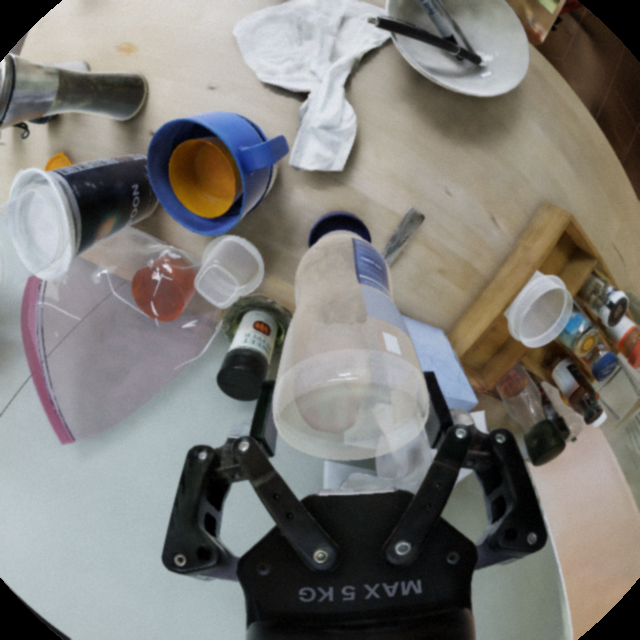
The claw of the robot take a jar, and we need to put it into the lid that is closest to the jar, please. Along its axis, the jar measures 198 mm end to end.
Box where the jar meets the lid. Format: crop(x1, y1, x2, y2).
crop(180, 100, 520, 440)
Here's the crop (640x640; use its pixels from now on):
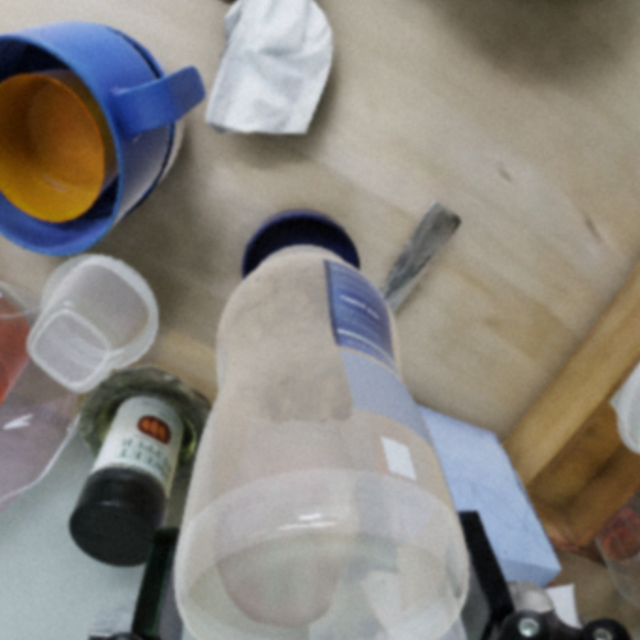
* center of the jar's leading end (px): [303, 296]
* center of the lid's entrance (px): [301, 271]
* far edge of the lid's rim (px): [306, 322]
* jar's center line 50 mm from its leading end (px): [307, 341]
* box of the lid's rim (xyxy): [245, 217, 356, 321]
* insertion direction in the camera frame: [0.03, -0.55, 0.83]
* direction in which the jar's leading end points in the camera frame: [0.03, -0.61, 0.79]
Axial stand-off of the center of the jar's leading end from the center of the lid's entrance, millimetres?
Hard to tell from this far: about 1 to 32 mm. A closer look would help.
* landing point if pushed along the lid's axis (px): [302, 291]
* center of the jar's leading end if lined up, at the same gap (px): [301, 275]
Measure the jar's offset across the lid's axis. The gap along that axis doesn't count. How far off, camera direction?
12.3 mm too far from the camera.
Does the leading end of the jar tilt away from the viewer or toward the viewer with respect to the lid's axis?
toward
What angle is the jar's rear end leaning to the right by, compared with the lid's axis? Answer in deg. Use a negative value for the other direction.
-0.5
